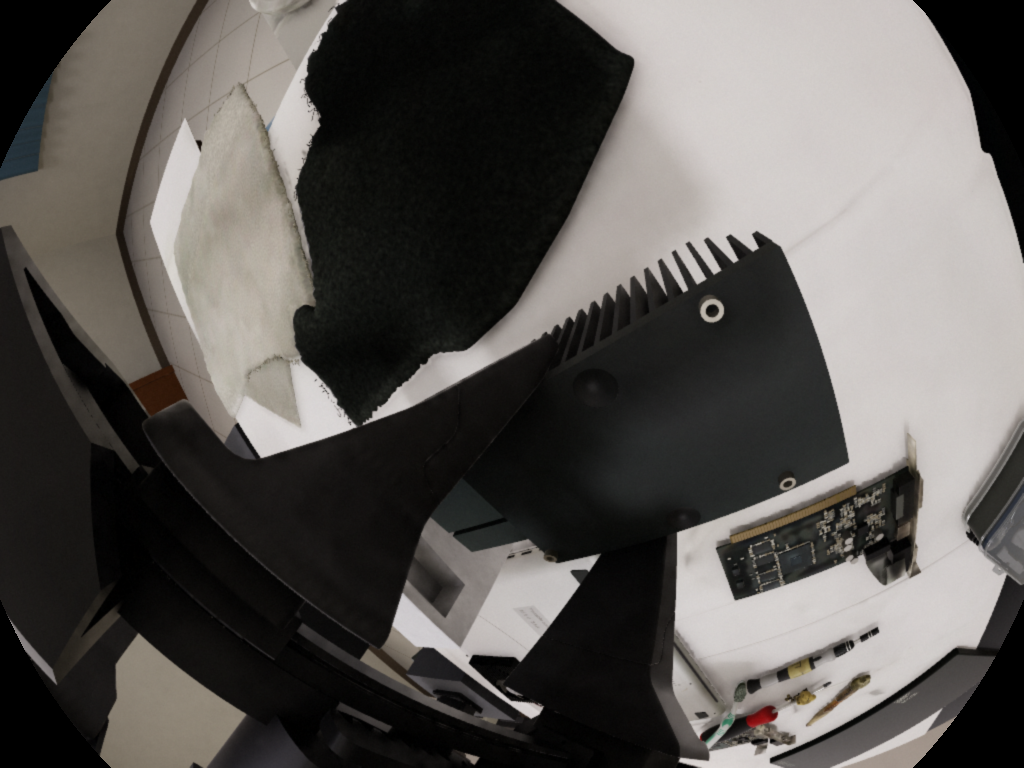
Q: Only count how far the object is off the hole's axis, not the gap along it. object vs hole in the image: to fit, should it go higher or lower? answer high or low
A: low

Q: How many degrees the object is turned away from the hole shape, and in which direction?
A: 10° counterclockwise

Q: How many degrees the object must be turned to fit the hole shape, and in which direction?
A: 10° clockwise

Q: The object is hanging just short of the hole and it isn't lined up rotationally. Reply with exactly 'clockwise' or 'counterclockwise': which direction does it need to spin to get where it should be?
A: clockwise

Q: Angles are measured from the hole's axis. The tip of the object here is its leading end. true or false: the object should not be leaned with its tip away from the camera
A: true

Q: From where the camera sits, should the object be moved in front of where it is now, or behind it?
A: behind
